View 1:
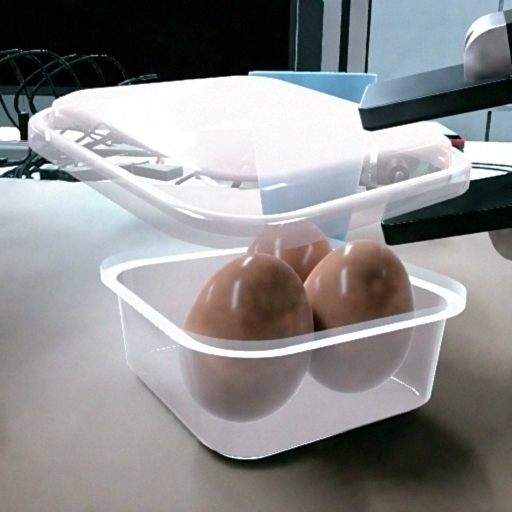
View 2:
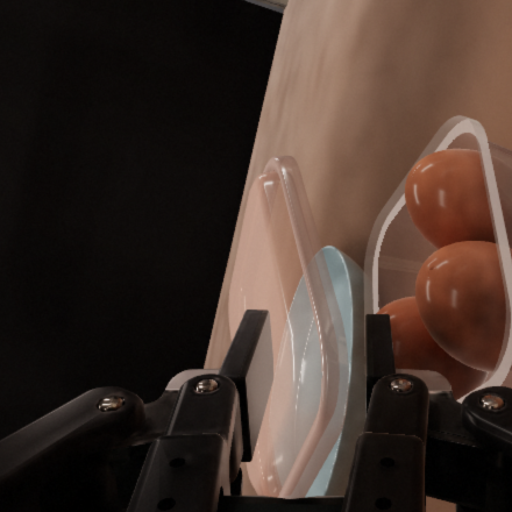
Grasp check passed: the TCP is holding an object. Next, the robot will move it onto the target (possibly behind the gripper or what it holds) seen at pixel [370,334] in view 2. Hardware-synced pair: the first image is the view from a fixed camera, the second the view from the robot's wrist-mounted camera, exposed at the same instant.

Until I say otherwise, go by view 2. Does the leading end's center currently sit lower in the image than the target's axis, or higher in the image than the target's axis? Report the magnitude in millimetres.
3.1 mm lower
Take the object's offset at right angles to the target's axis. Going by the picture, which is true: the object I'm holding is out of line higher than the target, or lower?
lower
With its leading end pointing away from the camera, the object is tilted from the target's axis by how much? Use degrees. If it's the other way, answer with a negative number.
3
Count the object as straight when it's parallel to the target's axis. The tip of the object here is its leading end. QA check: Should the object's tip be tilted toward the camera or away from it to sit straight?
The tip should be tilted 3° toward the camera.
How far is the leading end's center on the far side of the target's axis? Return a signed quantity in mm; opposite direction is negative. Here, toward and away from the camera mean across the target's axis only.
3.9
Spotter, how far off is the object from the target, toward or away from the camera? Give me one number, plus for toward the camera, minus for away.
-3.9 mm
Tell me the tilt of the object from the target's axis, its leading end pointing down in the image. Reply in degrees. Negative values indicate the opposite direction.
-12
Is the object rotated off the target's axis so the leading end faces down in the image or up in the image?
up
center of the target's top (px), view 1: (258, 256)
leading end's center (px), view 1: (247, 155)
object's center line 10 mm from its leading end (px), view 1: (250, 121)
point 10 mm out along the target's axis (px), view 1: (258, 224)
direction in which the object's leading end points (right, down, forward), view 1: [-0.08, 0.89, 0.44]
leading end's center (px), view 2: (286, 329)
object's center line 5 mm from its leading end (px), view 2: (272, 330)
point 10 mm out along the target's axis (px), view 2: (344, 330)
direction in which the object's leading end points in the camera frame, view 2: [0.93, 0.02, 0.36]
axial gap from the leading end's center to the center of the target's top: 30.6 mm
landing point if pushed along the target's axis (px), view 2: (365, 341)
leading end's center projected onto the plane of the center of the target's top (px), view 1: (246, 258)
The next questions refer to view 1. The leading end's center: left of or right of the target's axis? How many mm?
3.6 mm left
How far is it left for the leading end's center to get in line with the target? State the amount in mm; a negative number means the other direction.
-3.6
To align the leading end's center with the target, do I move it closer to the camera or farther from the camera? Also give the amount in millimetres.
3.5 mm farther
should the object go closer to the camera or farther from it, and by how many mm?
farther from the camera, 3.5 mm
